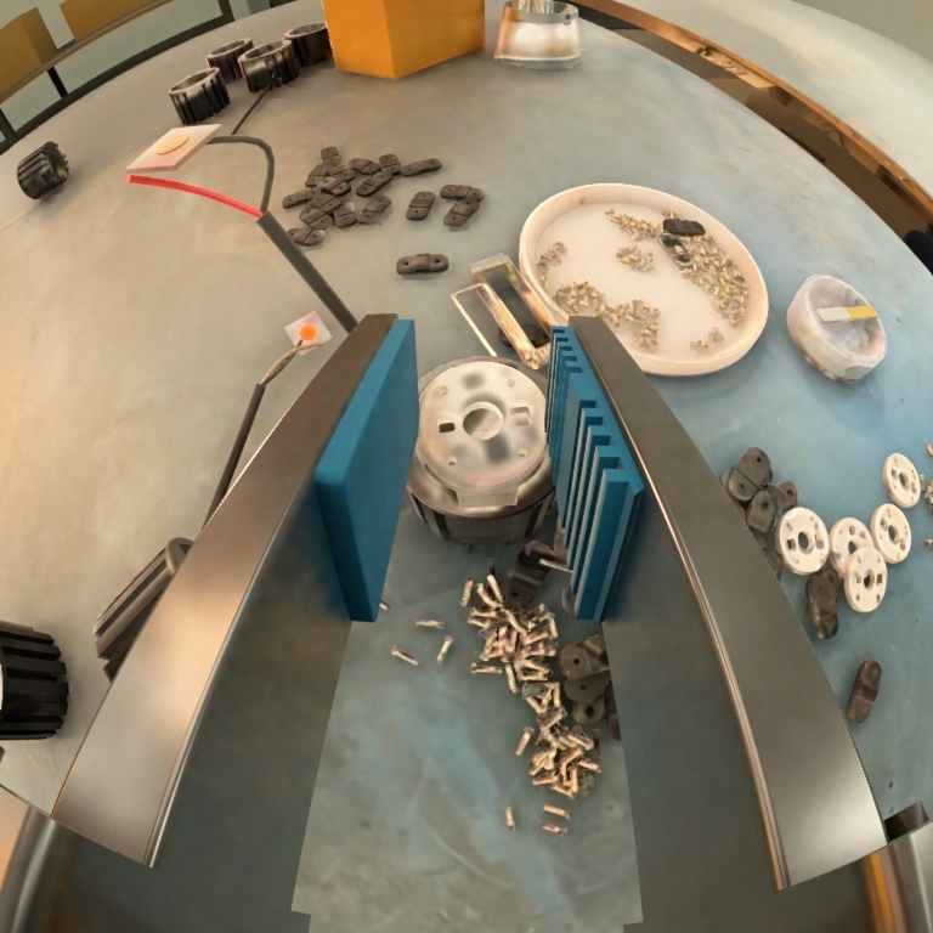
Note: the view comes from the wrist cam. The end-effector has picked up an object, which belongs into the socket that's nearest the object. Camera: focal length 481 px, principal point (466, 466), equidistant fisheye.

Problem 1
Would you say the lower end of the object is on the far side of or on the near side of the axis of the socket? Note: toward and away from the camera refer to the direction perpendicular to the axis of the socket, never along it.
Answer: Near side
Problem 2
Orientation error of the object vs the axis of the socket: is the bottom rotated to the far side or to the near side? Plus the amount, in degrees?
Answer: 4 degrees to the far side
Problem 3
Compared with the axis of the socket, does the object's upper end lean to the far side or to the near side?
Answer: Near side
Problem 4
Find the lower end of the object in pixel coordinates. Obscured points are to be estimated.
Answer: (482, 426)
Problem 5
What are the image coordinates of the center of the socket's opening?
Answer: (482, 430)
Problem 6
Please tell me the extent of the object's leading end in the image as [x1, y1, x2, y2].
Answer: [414, 367, 549, 491]
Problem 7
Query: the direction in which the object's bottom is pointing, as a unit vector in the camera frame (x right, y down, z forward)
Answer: [0.03, 0.32, 0.95]
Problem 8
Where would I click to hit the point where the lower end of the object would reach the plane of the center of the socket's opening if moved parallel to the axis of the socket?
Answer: (483, 489)
